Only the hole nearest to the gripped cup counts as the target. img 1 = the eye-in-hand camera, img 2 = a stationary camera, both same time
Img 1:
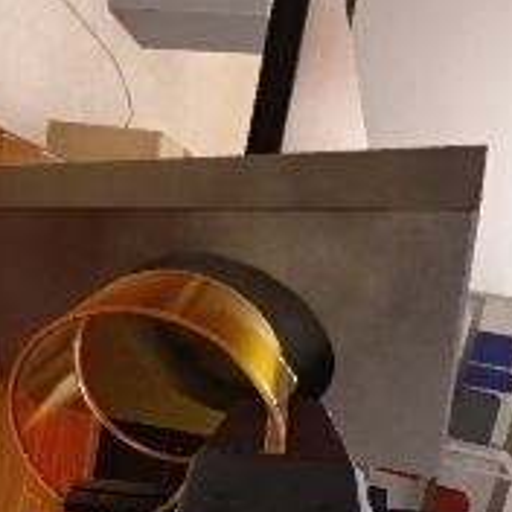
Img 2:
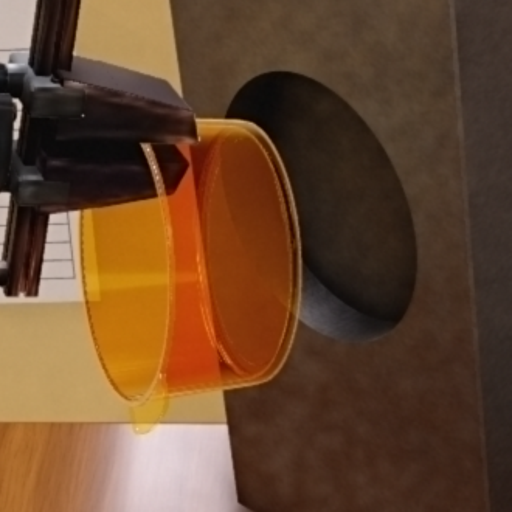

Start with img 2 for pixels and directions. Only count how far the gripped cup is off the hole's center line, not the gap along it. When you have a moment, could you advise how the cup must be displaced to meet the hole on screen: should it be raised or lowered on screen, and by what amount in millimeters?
Raised, 3.5 mm
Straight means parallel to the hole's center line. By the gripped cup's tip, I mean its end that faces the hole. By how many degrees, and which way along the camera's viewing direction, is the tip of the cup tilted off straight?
10° toward the camera
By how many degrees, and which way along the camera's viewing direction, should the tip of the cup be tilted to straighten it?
10° away from the camera
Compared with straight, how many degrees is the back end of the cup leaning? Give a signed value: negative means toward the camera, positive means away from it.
+10°
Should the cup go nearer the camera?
Yes
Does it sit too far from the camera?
Yes.
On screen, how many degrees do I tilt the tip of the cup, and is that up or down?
20°, up
